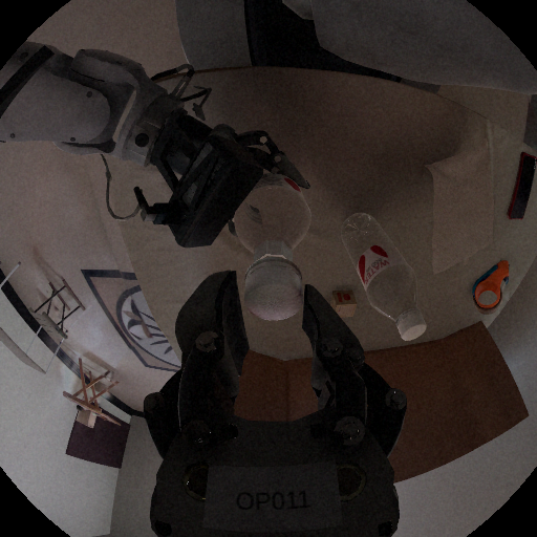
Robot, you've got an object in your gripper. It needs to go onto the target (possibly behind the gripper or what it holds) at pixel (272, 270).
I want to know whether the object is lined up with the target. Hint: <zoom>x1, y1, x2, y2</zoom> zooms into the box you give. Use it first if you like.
<zoom>200, 200, 320, 320</zoom>
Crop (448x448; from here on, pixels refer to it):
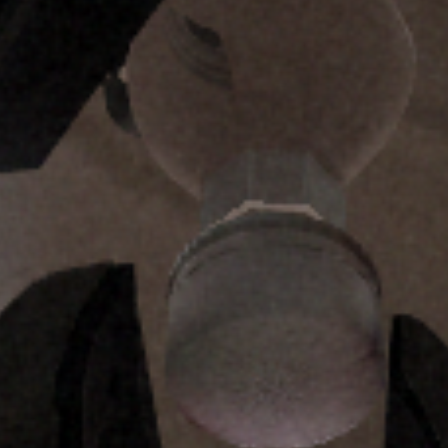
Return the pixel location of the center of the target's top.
(271, 263)
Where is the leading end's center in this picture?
(274, 296)
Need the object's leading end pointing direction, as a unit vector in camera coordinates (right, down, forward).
[0.01, -0.66, 0.75]
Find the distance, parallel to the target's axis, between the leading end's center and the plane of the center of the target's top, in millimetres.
13.9 mm
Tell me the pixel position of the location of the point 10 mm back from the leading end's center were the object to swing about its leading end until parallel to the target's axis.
(274, 340)
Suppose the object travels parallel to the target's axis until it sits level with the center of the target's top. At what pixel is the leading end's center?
(274, 241)
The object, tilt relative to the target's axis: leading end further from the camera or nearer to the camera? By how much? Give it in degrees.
2° nearer
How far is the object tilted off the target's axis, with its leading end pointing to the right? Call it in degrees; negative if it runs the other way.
0
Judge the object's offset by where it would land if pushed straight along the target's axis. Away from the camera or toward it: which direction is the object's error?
Toward the camera.
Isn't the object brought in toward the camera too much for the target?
Yes
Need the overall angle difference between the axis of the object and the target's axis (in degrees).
2
